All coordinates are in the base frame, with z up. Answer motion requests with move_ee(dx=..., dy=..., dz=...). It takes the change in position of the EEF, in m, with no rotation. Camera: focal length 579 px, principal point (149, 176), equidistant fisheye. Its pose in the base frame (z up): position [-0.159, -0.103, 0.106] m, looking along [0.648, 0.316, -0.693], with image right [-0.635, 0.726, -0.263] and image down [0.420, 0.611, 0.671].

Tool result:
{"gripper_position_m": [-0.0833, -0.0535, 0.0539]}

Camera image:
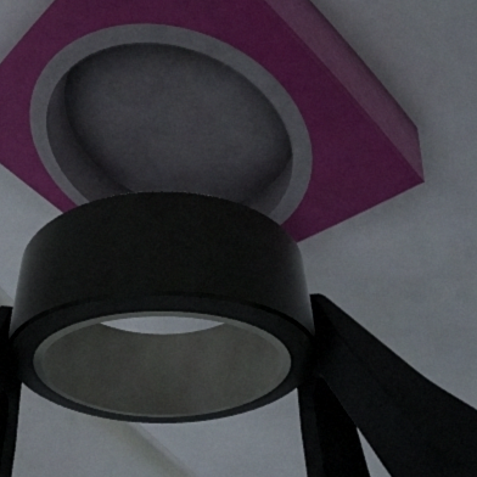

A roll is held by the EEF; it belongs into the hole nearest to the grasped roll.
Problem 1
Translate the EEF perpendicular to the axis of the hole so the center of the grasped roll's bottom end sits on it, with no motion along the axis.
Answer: move_ee(dx=0.0008, dy=-0.0085, dz=0.0000)
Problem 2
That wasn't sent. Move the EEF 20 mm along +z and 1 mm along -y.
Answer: move_ee(dx=0.0000, dy=-0.0010, dz=0.0200)
